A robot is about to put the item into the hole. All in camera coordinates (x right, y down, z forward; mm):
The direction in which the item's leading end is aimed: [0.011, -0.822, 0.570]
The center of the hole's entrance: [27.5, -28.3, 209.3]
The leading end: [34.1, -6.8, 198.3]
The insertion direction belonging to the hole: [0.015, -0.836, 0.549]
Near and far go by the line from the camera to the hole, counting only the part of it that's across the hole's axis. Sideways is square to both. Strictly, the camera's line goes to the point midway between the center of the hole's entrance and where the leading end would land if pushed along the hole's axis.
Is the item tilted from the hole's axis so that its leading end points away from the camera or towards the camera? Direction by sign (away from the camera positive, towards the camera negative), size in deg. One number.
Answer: +1
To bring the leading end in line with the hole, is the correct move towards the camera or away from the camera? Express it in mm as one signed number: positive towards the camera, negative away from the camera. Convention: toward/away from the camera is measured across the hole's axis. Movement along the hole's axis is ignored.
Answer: +4
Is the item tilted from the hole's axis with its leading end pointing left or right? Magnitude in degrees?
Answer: 0 degrees
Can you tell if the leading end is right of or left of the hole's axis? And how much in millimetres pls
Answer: Right, 6 mm
